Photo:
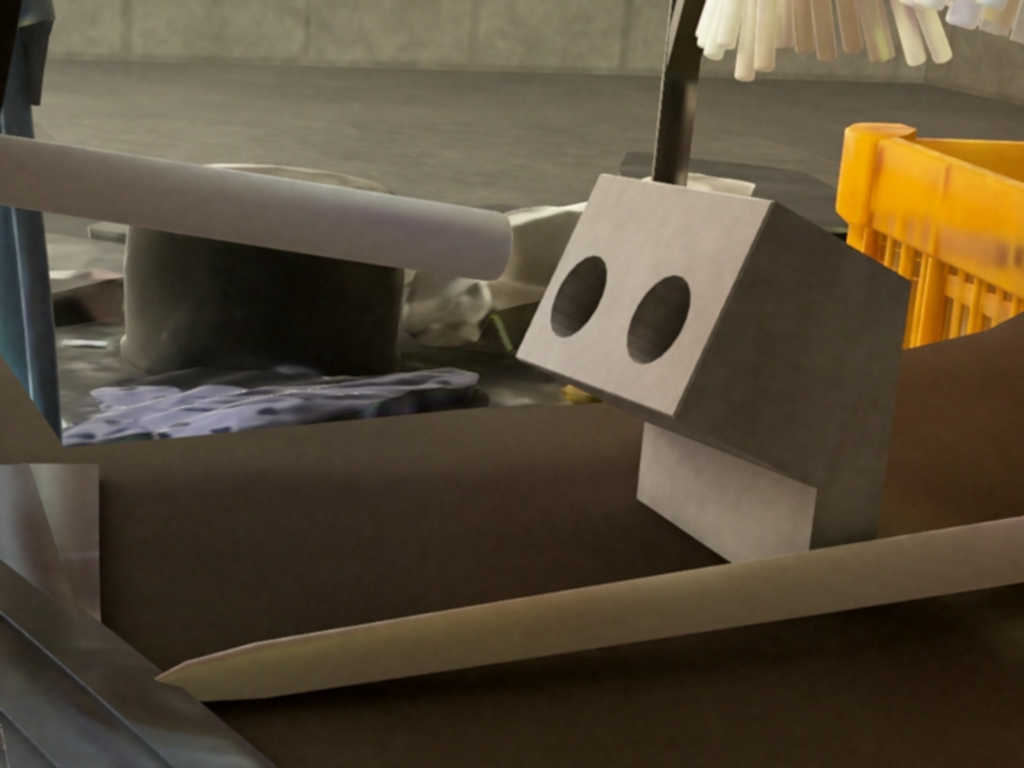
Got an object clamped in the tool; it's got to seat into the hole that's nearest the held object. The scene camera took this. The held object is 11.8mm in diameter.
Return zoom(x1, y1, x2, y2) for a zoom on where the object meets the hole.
zoom(290, 0, 810, 520)
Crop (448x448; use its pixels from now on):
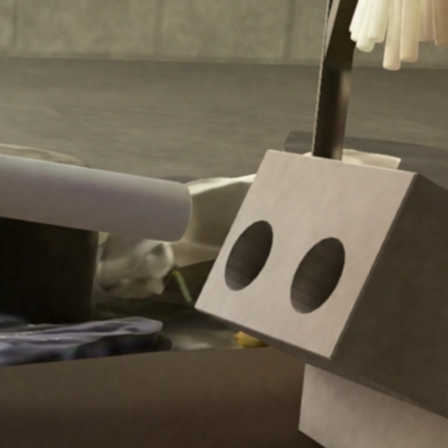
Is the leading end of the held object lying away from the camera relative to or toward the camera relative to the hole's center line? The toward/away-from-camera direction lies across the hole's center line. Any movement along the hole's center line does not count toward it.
toward
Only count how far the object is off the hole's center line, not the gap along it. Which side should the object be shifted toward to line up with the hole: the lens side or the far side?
the far side
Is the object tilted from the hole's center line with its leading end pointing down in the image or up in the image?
up
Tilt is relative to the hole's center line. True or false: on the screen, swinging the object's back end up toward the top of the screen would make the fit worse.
False
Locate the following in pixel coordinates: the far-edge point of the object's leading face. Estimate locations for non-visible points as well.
[177, 208]
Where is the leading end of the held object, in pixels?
[185, 214]
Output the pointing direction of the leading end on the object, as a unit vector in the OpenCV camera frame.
[0.94, 0.13, 0.30]
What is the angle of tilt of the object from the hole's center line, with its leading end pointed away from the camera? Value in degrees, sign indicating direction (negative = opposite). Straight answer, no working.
-8
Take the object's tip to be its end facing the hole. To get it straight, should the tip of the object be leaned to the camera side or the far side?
Lean it 8° to the far side.
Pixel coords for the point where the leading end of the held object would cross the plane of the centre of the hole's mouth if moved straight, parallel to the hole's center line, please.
[318, 283]
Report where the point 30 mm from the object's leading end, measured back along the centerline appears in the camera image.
[34, 190]
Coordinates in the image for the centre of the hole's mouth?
[317, 275]
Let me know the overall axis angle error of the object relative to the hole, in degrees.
20 degrees
